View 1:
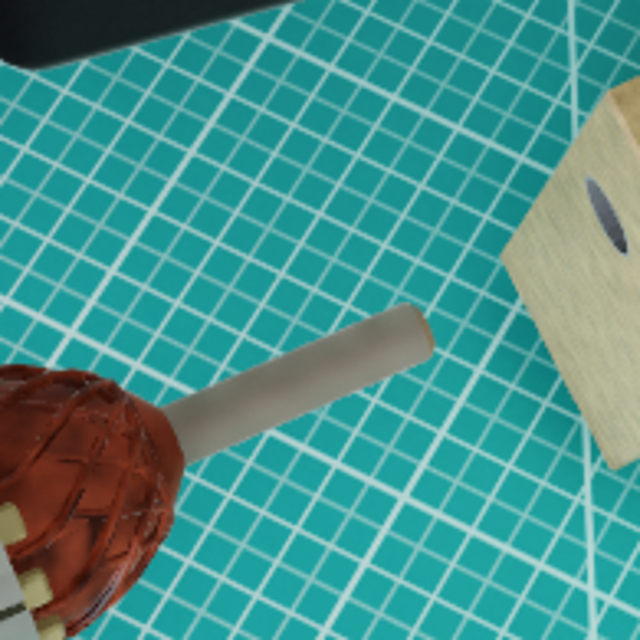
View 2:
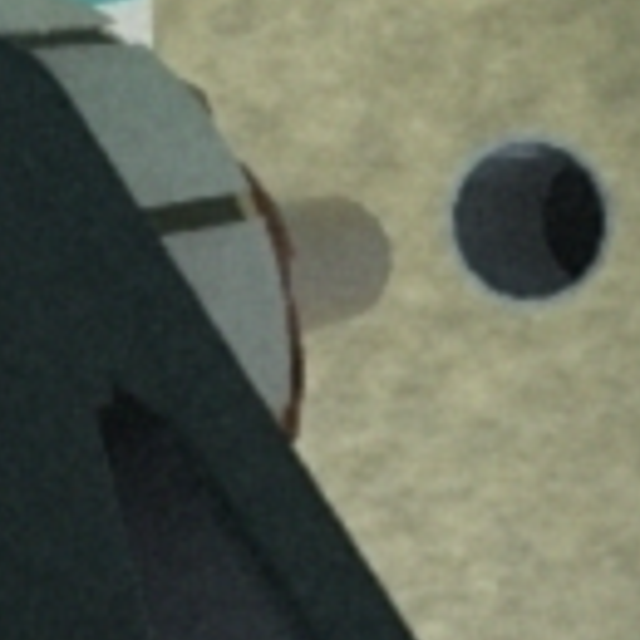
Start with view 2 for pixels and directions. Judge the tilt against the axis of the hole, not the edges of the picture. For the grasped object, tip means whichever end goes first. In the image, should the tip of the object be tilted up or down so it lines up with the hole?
down

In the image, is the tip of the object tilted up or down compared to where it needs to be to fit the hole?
up

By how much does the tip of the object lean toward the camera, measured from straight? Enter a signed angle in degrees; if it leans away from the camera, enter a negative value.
-3°

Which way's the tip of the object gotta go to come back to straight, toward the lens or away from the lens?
Toward

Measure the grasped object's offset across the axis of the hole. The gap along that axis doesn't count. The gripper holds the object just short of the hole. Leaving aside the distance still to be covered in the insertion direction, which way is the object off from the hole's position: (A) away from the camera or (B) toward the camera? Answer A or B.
A

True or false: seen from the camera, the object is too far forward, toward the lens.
False

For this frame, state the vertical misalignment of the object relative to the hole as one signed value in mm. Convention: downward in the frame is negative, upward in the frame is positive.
-2 mm

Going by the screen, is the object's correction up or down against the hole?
The correction is up on the screen.

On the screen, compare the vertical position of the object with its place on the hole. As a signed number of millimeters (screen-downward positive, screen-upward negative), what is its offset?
+2 mm
